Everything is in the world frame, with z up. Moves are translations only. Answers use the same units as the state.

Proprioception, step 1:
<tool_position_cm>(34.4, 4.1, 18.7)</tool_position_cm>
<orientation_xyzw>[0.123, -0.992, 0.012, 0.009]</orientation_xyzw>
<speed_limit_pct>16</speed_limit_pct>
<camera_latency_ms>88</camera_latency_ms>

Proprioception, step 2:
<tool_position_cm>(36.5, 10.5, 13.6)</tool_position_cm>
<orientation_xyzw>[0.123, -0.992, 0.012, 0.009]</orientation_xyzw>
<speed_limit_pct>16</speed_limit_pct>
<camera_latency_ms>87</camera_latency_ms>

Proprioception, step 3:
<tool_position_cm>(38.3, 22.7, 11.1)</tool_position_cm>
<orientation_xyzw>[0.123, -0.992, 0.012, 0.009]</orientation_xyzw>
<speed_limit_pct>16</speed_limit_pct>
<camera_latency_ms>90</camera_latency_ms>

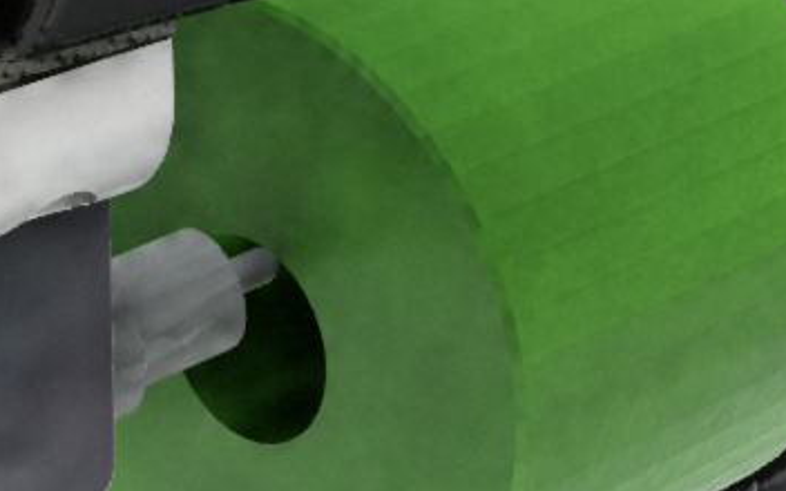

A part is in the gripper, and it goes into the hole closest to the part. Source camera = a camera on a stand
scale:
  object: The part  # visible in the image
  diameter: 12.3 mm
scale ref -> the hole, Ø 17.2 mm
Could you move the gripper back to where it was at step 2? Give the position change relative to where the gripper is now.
(-1.8, -12.2, 2.5)

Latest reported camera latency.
90 ms
